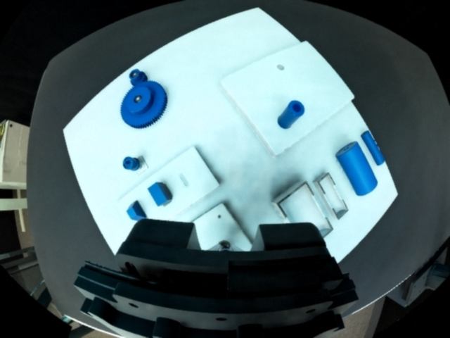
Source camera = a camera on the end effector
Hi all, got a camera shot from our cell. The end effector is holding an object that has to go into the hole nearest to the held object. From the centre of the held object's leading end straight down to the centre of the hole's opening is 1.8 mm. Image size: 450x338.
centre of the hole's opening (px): (224, 245)
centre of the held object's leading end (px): (225, 249)
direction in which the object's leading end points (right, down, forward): [0.02, 0.23, 0.97]
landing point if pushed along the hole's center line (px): (225, 249)

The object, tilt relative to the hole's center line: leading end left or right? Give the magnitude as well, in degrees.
Can't tell exactly from this view: probably between 6° left and 45° right. I'd look again from closer, or from another side.

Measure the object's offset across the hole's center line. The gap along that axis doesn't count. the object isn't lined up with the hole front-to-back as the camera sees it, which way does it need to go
forward, toward the camera

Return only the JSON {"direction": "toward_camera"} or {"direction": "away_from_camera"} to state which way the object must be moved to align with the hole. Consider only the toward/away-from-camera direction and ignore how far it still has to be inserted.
{"direction": "toward_camera"}

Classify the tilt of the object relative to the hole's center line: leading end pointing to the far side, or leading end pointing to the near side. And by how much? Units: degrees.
Unclear from this view: probably between 1° to the far side and 57° to the far side. A closer look or another angle would help.
